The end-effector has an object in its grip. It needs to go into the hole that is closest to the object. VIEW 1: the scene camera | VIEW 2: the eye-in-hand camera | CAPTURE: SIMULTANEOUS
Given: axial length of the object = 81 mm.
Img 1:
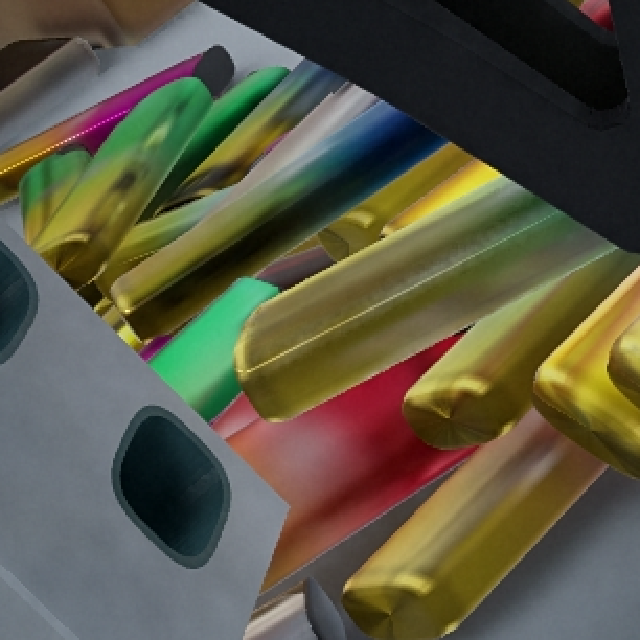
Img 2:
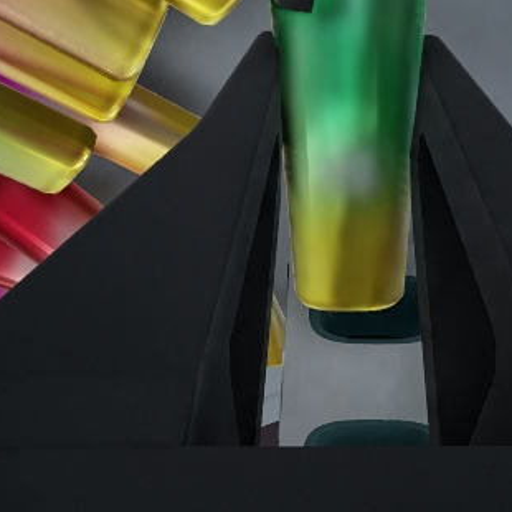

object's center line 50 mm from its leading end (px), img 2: (348, 102)
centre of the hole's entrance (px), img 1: (173, 484)
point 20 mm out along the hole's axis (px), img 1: (299, 377)
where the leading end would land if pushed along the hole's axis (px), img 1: (166, 448)
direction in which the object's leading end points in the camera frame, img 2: [-0.01, 0.66, 0.75]
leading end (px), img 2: (349, 292)

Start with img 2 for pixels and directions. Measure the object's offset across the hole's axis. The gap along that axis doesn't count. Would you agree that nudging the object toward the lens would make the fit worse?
Yes

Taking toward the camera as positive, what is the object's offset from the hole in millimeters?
2.9 mm
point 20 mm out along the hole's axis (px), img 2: (379, 269)
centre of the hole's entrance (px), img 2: (375, 308)
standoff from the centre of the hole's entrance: 14.7 mm
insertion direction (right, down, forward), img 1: [-0.72, 0.60, 0.34]

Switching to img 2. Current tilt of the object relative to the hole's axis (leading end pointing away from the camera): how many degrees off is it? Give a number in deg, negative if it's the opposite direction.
-12.3

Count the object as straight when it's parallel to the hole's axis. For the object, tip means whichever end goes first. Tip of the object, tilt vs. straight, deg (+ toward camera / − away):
12.3°
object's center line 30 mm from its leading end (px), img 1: (487, 248)

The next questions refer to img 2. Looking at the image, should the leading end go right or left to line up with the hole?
right

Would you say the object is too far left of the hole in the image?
Yes
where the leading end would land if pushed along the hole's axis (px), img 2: (348, 319)

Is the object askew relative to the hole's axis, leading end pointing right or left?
right
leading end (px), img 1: (257, 370)

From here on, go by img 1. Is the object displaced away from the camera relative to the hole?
Yes
